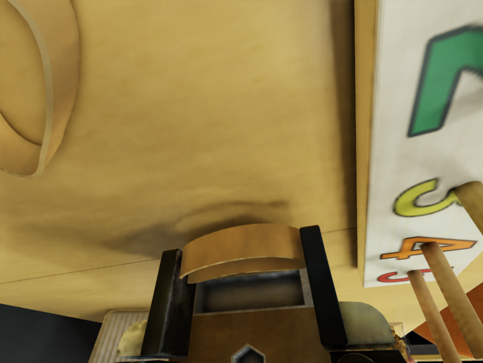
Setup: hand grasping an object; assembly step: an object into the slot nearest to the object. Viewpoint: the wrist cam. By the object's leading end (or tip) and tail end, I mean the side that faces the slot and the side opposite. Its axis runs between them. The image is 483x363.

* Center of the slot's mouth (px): (246, 291)
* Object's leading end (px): (244, 261)
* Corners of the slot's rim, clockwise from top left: (197, 281), (299, 269), (304, 304), (194, 313)
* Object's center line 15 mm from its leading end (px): (232, 247)
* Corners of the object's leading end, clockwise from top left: (190, 256), (303, 237), (309, 267), (187, 284)
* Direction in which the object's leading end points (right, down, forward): [0.30, 0.60, 0.74]
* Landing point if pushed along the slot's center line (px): (262, 283)
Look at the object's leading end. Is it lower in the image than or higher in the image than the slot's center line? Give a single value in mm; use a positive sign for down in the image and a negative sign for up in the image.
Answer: -4
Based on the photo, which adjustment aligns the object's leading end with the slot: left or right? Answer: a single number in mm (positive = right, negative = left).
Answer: -9
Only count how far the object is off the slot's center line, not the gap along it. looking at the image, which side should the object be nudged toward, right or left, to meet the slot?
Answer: left
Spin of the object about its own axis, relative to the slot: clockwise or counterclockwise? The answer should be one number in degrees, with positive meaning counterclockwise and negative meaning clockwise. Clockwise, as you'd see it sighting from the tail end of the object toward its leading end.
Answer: 1.2
